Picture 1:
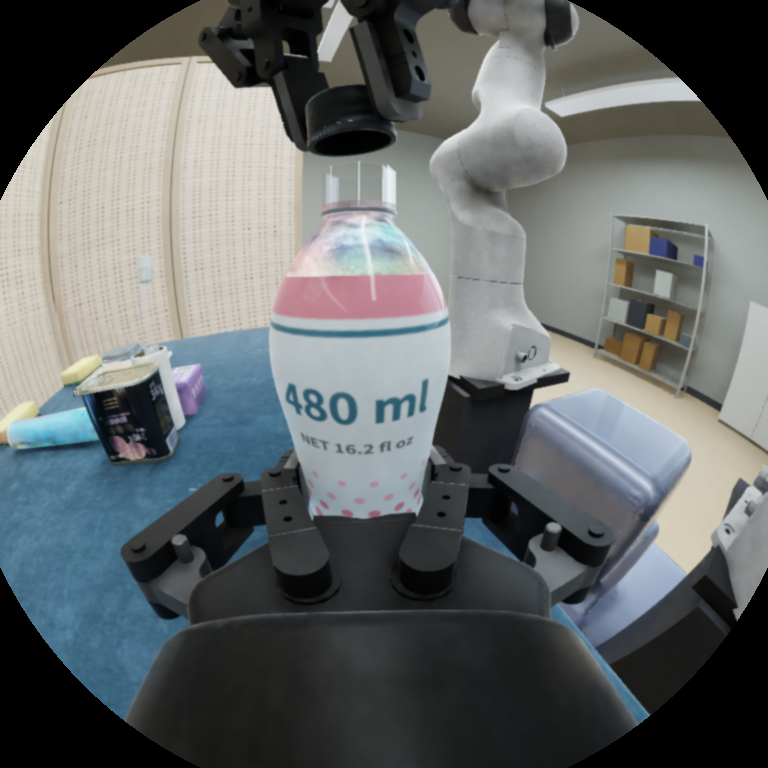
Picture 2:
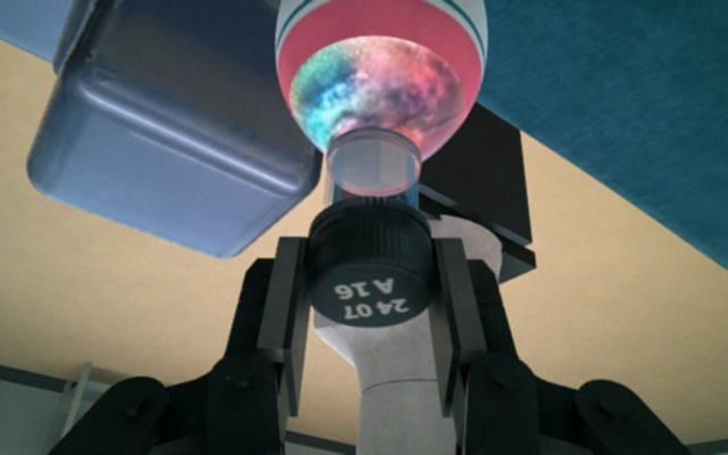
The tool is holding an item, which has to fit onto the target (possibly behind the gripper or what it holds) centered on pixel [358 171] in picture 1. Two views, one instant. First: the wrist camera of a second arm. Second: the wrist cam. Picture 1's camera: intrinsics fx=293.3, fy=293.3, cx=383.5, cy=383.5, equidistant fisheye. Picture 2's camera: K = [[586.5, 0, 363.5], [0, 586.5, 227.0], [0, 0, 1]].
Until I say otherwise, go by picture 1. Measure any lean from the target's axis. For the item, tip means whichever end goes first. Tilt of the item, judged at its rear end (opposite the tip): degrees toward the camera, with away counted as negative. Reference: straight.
3°
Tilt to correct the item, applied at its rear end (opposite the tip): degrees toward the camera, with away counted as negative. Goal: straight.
-3°
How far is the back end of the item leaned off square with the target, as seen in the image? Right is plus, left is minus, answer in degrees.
-7°
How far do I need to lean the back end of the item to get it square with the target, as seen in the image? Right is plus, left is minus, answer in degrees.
7°
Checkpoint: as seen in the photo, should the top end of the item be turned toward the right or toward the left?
right
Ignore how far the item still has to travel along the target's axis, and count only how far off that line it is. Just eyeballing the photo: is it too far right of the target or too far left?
It's too far left.
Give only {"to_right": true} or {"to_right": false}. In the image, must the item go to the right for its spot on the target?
{"to_right": true}
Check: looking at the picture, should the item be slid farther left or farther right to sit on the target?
Farther right
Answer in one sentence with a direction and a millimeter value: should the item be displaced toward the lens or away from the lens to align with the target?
It should be displaced 2.4 mm away from the lens.
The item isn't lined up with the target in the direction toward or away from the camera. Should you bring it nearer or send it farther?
Farther
